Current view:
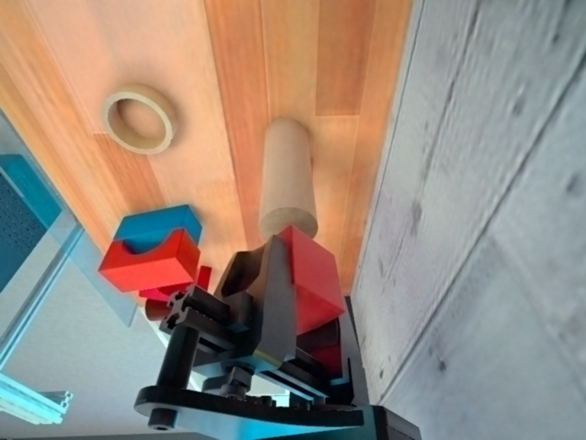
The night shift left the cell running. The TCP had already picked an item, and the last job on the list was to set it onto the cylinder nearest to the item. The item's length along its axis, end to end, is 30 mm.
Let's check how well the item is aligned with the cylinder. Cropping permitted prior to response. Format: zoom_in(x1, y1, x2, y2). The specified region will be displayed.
zoom_in(220, 160, 350, 290)
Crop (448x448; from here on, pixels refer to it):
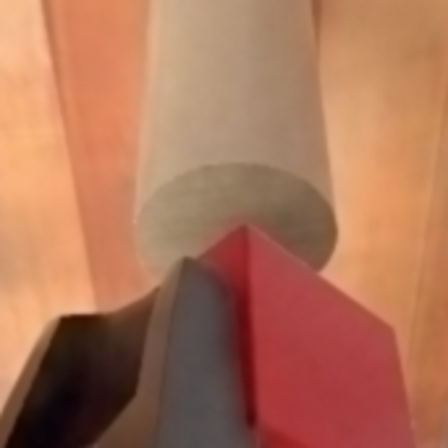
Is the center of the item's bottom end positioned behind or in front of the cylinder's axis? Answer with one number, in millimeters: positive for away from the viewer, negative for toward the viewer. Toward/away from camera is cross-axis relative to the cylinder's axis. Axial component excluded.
3.5
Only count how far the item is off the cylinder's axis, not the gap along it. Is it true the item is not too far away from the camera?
No
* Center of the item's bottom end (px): (243, 330)
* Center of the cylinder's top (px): (235, 238)
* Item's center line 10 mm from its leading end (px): (245, 390)
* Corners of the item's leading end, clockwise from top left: (88, 335), (244, 217), (396, 325), (241, 423)
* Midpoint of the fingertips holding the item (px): (255, 366)
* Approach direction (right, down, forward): [-0.03, -0.70, 0.71]
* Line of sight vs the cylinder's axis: 46°
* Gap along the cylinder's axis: 14.0 mm
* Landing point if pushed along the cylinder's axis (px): (240, 255)
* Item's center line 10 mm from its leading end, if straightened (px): (244, 391)
